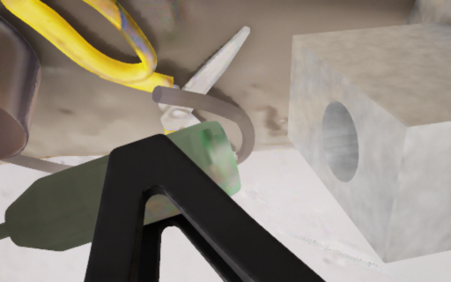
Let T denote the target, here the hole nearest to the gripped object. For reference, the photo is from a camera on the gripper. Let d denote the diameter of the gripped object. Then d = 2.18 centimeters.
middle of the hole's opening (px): (338, 141)
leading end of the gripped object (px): (229, 155)
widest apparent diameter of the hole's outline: 82 px
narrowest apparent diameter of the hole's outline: 35 px
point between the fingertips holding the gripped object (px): (145, 161)
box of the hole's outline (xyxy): [321, 100, 358, 182]
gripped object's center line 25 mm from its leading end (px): (141, 184)
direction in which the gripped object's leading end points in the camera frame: [0.94, -0.31, 0.13]
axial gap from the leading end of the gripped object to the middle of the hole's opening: 32.7 mm
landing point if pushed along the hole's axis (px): (339, 139)
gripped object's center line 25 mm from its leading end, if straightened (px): (137, 168)

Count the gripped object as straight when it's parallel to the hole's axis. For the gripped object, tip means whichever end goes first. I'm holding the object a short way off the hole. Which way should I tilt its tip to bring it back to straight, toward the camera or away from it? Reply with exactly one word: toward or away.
away

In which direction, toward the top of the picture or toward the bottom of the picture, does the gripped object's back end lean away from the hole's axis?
down

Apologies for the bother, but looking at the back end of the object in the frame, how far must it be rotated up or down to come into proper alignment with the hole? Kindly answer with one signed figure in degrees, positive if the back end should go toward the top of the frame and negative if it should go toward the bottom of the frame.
+10°
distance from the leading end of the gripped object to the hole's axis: 0.7 mm
